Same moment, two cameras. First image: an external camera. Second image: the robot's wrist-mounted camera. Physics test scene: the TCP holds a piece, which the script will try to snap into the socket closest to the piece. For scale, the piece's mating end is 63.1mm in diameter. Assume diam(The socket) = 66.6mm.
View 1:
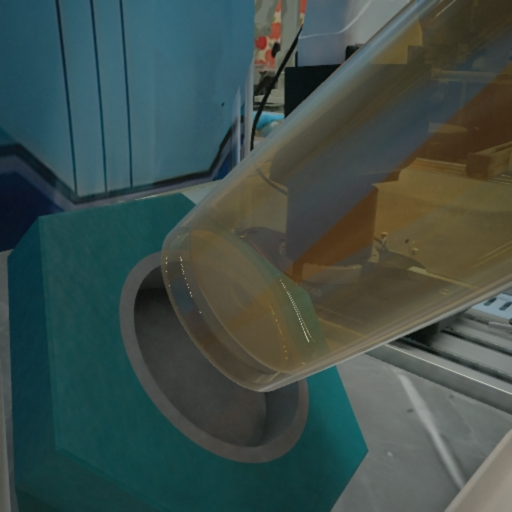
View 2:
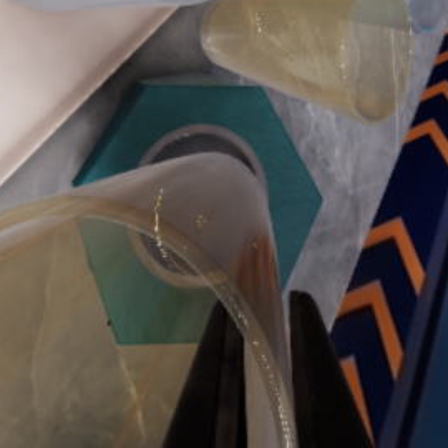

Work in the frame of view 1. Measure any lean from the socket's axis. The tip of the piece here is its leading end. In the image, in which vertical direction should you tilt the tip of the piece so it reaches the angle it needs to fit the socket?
Down
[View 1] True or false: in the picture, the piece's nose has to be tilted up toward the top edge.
False
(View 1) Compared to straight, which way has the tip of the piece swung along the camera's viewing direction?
Toward the camera
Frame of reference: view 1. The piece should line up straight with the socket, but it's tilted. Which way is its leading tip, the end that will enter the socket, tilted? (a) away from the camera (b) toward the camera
b
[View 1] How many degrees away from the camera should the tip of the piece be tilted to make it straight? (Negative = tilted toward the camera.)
9°
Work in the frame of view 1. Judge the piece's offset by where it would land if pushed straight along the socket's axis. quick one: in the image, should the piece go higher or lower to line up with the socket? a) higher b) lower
b
